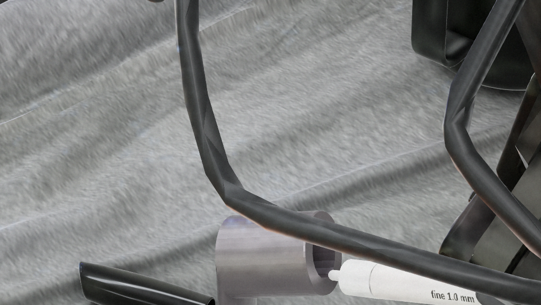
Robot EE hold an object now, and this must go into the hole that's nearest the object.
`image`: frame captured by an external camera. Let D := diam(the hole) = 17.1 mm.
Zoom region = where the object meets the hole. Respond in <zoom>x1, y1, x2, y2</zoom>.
<zoom>290, 145, 450, 305</zoom>
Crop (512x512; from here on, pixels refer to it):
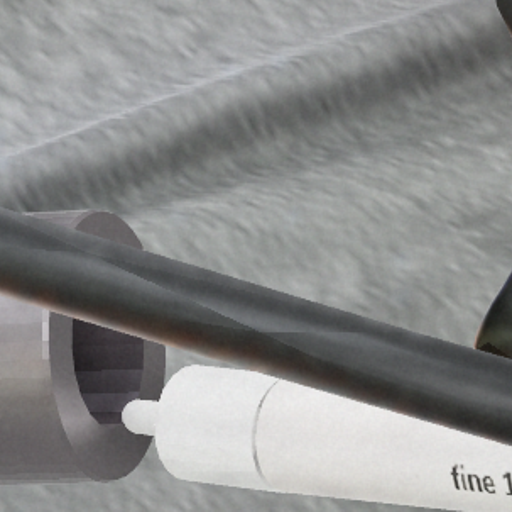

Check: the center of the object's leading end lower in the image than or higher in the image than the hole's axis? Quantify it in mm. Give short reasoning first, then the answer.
Leading end at (125, 414), hole at (108, 345)
Gap along the axis ≈ 1.7 mm
Pushed straight in, it lands at (111, 415)
Its miss has a component of 69.8 px down in the image
Scale that way ≈ 9.65 px/mm
Offset = 69.8 / 9.65 = 7.2 mm
Answer: Lower, 7.2 mm

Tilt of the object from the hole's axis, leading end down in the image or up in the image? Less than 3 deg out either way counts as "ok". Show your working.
Leading end at (125, 414)
30 mm back along its center line: (356, 442)
If it were straight, that would be at (392, 405)
The difference has a component of 34.9 px down in the image
At about 9.98 px/mm, that's 34.9 / 9.98 = 3.5 mm
Its tail end leans asin(3.5 / 30) = 7° that way, so its leading end points up in the image
Answer: Up

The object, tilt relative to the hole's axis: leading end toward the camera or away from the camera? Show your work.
If it were straight, the object would be seen about 64° from end-on
It's seen about 51° from end-on
Its tail end leans 64 - 51 = 13° toward the camera, so its leading end points away from the camera
Answer: Away

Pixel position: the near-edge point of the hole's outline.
(71, 346)

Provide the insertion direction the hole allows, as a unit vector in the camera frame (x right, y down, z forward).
[-0.89, 0.06, 0.46]
